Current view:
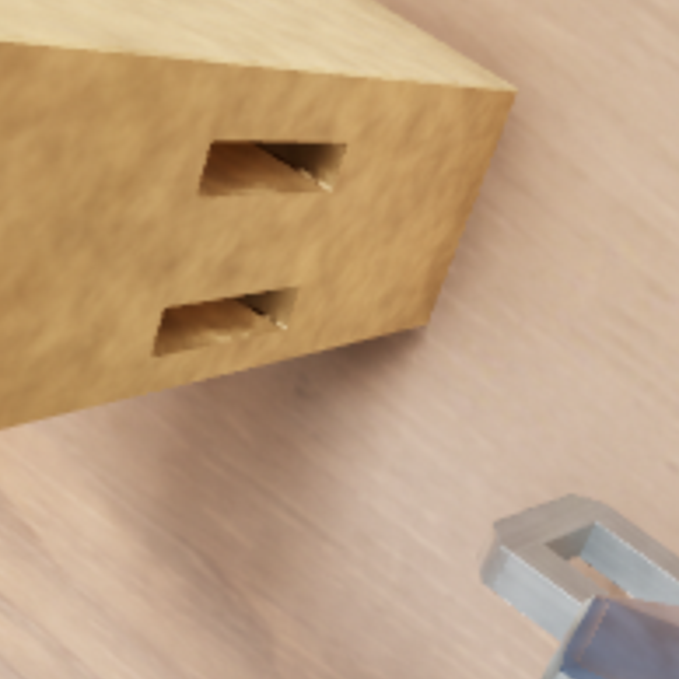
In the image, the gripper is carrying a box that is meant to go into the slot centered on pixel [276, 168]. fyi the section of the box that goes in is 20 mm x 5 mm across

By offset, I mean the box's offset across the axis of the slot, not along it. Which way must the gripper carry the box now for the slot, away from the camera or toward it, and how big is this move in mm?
Toward the camera, 5.3 mm.
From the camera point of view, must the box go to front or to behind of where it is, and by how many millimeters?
To front, 5.3 mm
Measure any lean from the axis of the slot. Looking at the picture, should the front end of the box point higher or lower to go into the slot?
lower
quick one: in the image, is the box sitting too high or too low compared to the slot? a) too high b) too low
b
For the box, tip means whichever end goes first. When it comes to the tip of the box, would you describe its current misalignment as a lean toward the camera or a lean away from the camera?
Away
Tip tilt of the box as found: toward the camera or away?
As found, the tip is tilted 6° away from the camera.
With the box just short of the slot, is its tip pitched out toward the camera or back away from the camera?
Back away from the camera
